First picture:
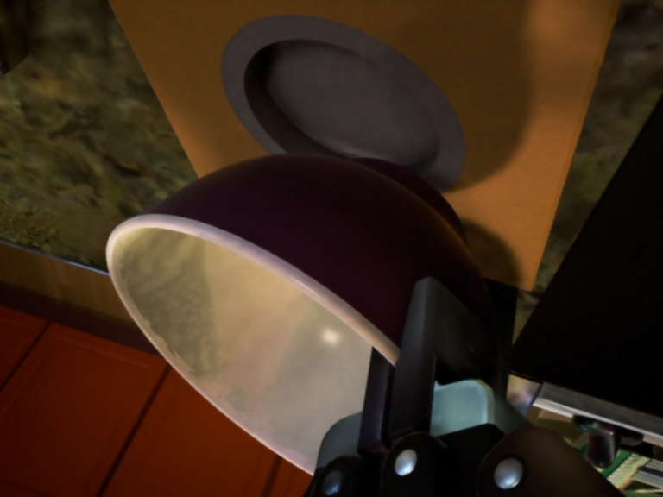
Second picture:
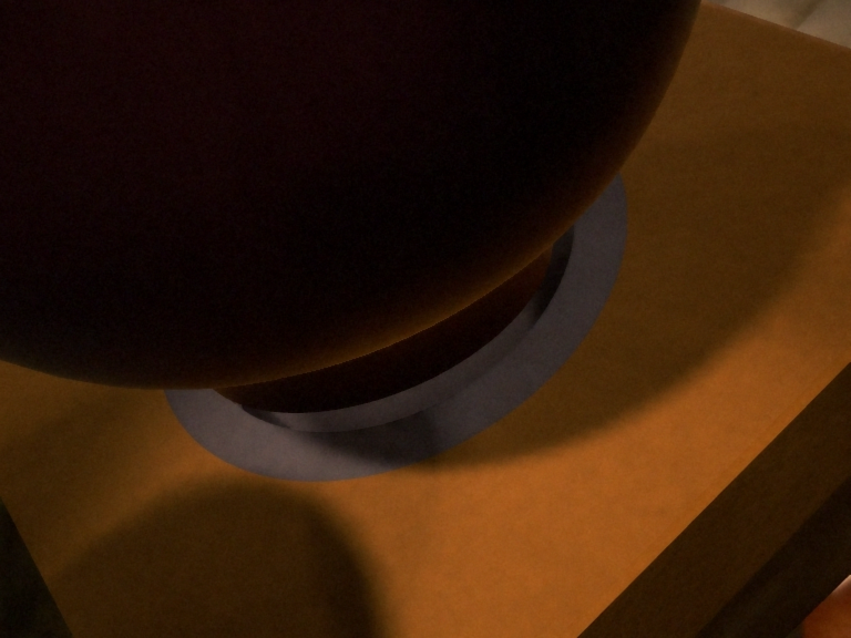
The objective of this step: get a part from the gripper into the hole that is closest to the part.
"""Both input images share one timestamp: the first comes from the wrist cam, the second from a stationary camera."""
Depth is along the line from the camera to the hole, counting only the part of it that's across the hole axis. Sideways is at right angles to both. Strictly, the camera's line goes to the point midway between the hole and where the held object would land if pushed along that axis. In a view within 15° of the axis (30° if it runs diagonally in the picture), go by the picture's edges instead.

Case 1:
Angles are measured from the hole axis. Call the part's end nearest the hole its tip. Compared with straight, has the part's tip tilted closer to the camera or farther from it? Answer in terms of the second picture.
Closer to the camera.

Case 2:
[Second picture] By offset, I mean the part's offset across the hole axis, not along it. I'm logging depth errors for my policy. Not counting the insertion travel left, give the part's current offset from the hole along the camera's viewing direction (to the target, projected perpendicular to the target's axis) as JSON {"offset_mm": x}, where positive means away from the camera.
{"offset_mm": -30}

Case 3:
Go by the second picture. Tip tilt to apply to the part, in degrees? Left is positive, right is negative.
-8°
